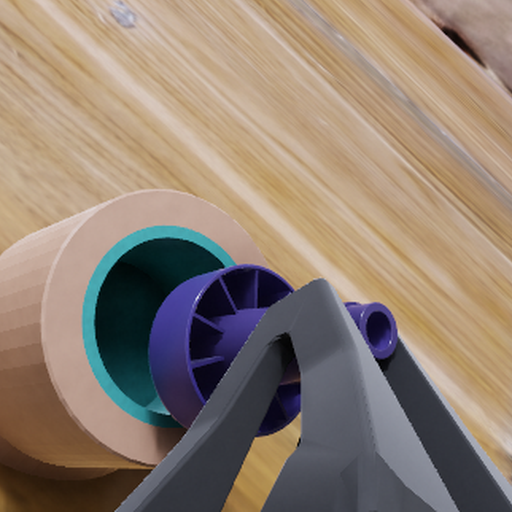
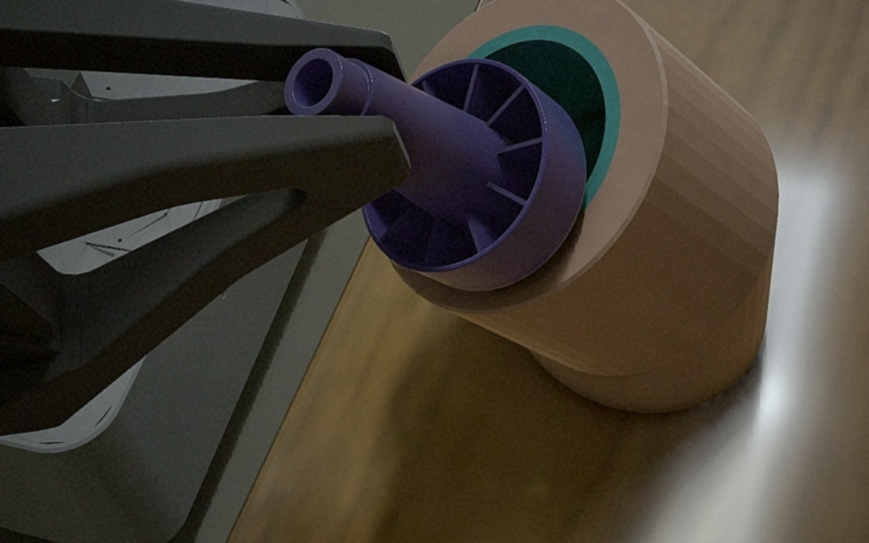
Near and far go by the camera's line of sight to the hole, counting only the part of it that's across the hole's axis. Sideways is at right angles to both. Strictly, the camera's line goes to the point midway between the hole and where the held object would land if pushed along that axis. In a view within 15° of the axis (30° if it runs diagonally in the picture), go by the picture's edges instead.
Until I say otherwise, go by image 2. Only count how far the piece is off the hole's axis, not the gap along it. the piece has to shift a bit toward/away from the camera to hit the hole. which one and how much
away, 6.2 mm

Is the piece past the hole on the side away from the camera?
No

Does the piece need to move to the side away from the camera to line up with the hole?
Yes

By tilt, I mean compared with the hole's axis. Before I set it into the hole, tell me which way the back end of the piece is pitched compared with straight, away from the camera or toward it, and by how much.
Toward the camera by 4.3°

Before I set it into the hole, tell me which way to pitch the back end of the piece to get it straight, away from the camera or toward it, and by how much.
Away from the camera by 4.3°

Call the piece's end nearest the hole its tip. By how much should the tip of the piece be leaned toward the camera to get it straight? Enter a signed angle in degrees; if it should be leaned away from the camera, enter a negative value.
4.3°

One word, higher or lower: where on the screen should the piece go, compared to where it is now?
higher

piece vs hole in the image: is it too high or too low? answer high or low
low

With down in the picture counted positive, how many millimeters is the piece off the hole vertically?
7.9 mm
